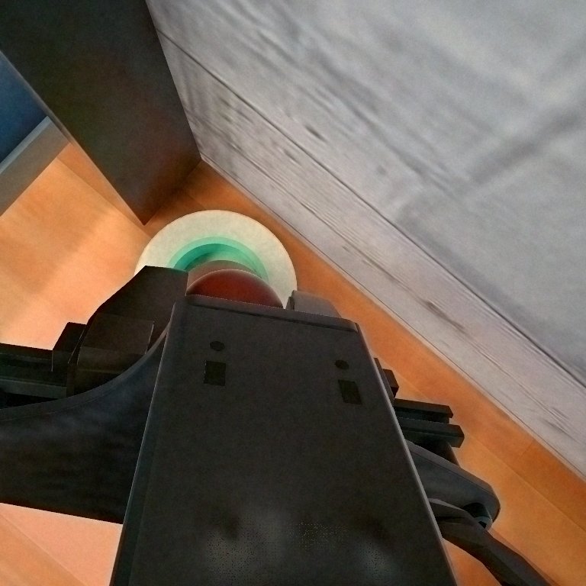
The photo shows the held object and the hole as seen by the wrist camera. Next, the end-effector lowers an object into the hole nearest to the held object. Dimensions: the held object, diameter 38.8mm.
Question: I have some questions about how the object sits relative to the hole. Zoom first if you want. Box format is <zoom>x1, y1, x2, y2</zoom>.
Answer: <zoom>100, 200, 320, 420</zoom>
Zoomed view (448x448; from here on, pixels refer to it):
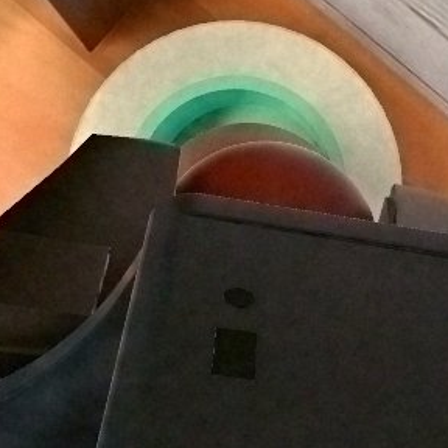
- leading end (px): (248, 225)
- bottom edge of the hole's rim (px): (234, 283)
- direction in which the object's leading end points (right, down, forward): [-0.18, -0.04, 0.98]
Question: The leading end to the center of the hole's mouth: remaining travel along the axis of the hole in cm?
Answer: Can't tell exactly from nearly end-on: roughly 1.60 to 3.90 cm. A look from the side would settle it.
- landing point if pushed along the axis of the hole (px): (257, 228)
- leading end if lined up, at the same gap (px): (224, 177)
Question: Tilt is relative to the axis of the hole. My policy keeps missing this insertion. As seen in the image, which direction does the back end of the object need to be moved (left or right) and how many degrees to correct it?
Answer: Left, 7 degrees
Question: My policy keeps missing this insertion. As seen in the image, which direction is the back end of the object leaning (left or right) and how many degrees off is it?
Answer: Right, 7 degrees
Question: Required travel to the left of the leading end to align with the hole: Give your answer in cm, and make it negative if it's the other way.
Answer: 0.47
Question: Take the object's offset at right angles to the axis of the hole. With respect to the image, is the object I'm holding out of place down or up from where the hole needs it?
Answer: down
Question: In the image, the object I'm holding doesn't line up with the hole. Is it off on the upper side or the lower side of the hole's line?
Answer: lower
